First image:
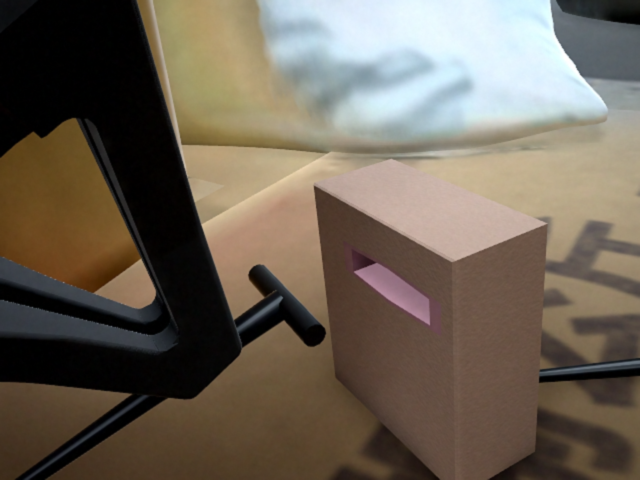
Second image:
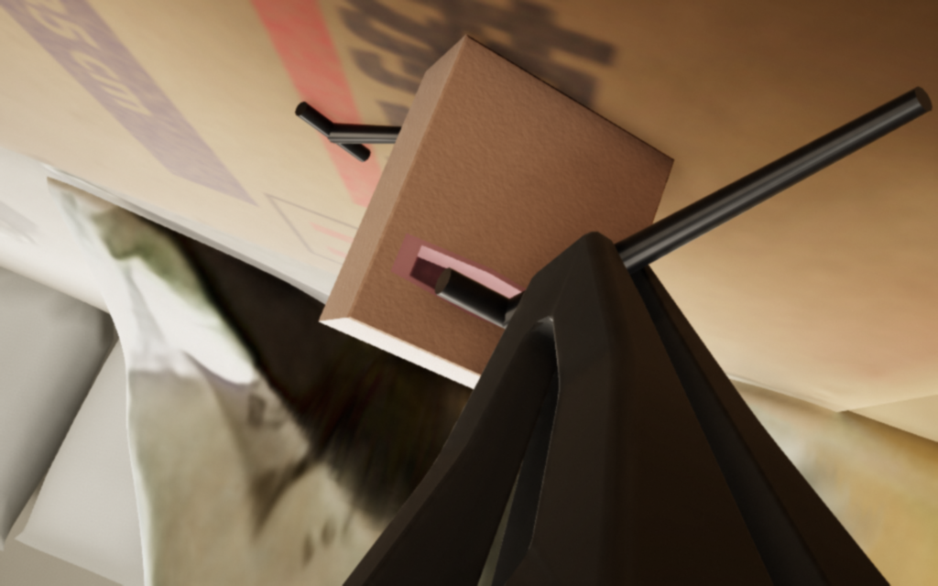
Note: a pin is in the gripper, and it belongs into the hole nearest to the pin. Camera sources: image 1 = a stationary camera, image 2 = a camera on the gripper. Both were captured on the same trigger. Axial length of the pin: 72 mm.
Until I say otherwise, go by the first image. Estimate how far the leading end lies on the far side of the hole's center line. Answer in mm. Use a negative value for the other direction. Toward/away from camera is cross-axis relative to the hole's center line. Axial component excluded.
-7.9
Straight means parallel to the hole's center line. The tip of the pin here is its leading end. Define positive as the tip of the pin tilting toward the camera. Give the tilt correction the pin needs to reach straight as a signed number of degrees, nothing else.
-14
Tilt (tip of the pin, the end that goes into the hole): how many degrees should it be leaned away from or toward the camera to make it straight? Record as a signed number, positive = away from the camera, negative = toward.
14°
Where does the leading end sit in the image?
(293, 295)
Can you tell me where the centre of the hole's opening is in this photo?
(387, 284)
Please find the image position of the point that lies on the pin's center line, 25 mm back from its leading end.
(189, 368)
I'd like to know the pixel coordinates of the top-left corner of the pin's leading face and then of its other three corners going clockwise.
(263, 260), (320, 320), (329, 335), (271, 275)
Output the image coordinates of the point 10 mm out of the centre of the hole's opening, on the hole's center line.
(351, 299)
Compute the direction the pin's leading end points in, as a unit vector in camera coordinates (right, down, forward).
[0.81, -0.55, 0.20]
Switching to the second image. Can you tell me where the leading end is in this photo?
(505, 321)
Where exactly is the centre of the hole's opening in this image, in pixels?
(481, 292)
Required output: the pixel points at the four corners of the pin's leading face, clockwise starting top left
(438, 274), (572, 343), (568, 365), (432, 297)
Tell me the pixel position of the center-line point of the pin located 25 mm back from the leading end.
(604, 268)
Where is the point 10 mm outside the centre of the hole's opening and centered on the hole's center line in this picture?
(502, 288)
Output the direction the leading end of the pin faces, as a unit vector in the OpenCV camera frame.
[-0.53, 0.33, 0.78]
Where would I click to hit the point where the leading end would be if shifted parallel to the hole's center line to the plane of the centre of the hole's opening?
(450, 325)
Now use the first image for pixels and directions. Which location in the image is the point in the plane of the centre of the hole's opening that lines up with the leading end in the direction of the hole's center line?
(395, 256)
